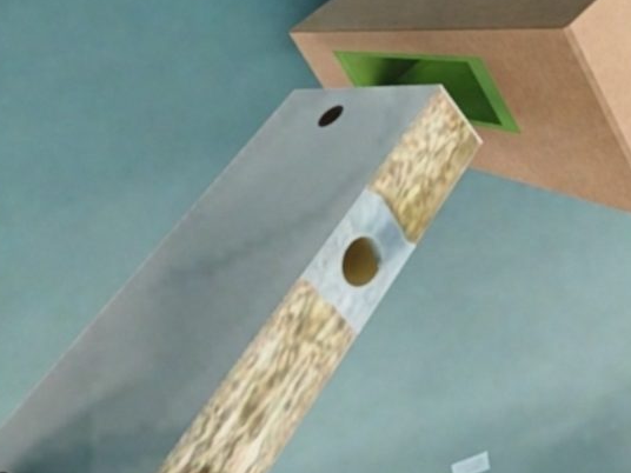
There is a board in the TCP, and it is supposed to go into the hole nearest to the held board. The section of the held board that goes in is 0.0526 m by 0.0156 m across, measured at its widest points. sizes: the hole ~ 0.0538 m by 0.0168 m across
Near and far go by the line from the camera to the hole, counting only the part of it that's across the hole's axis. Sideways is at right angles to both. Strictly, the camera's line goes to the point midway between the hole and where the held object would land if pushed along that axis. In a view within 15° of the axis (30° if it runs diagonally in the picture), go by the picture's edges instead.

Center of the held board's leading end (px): [375, 112]
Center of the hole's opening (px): [410, 85]
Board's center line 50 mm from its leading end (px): [230, 298]
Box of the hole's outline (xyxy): [341, 54, 502, 125]
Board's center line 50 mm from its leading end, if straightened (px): [197, 265]
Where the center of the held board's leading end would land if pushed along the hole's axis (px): [421, 72]
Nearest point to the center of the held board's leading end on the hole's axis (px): [366, 123]

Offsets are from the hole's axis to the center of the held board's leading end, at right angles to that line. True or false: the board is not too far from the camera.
True

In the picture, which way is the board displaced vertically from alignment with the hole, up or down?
Up

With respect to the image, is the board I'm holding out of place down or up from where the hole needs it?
up

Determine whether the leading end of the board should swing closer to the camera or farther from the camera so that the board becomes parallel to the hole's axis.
Closer

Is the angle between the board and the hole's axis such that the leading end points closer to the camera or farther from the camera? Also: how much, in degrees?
Farther, 5 deg
